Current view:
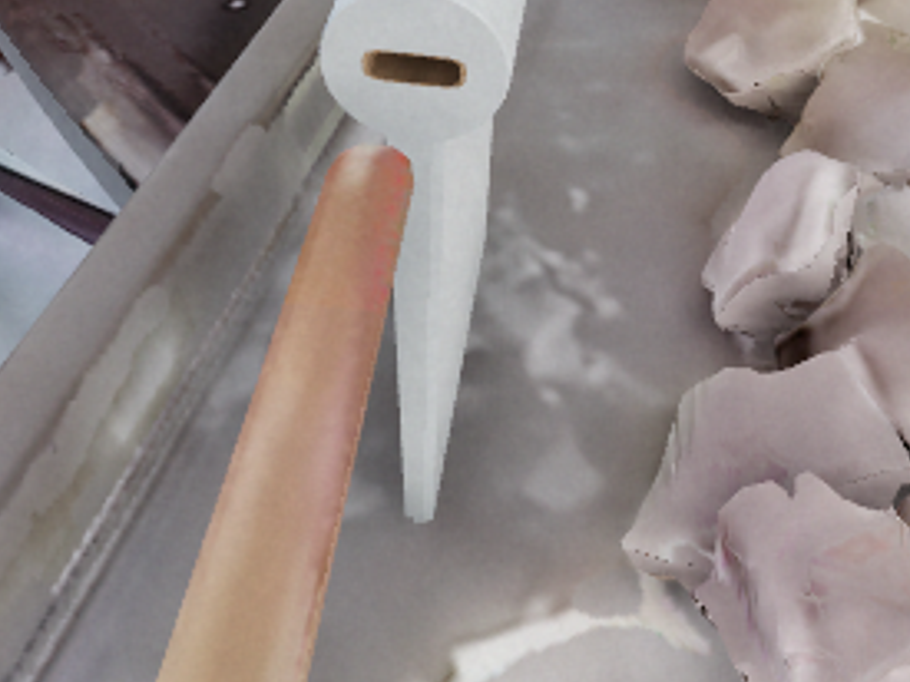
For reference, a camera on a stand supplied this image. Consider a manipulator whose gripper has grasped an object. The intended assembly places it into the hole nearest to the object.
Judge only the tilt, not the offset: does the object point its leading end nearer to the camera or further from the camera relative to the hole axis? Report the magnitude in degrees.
Nearer, 0.9 deg
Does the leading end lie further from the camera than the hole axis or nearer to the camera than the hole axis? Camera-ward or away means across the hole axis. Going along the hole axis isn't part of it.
Further
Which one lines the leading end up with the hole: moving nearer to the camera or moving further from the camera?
Nearer
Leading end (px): (377, 154)
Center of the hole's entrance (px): (414, 69)
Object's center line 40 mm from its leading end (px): (249, 621)
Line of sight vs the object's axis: 43.4 deg
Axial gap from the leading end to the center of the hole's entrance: 8.1 mm
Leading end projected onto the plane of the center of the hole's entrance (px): (396, 95)
